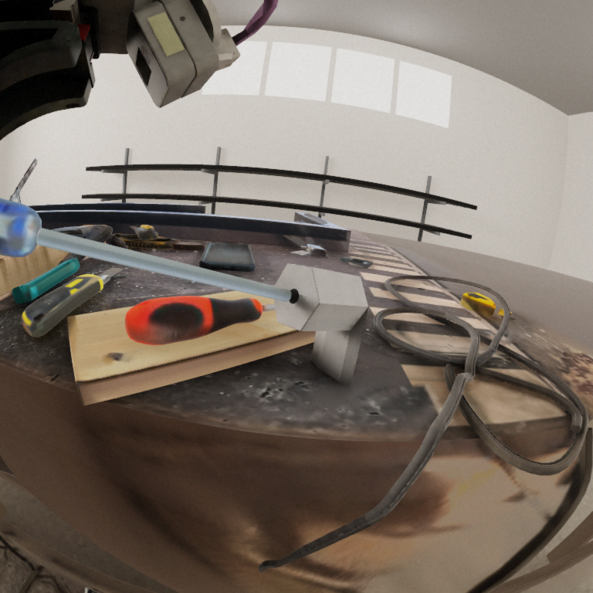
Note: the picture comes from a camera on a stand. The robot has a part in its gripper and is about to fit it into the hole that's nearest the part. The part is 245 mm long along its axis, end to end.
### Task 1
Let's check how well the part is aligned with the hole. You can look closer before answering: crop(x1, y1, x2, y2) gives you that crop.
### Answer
crop(240, 240, 340, 340)
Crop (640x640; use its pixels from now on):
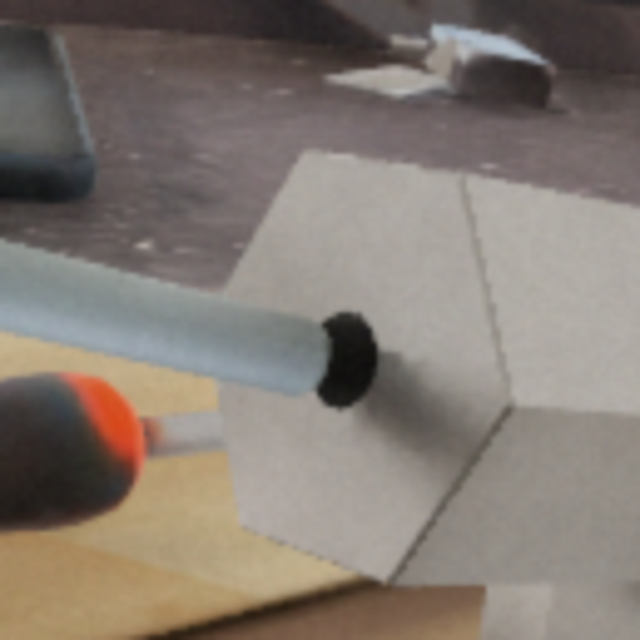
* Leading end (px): [314, 360]
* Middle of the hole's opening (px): [342, 359]
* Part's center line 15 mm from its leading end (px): [163, 323]
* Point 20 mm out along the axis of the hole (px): [159, 343]
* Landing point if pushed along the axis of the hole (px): [343, 363]
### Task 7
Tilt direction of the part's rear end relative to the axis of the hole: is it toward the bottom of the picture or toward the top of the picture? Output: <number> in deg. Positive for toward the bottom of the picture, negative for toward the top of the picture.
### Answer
-7
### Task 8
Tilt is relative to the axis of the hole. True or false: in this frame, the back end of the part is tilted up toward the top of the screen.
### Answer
True
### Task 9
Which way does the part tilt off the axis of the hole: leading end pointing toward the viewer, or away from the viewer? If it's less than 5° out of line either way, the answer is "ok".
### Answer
Toward
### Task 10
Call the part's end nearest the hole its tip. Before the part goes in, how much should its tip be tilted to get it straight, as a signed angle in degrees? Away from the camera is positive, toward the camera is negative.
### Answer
+9°
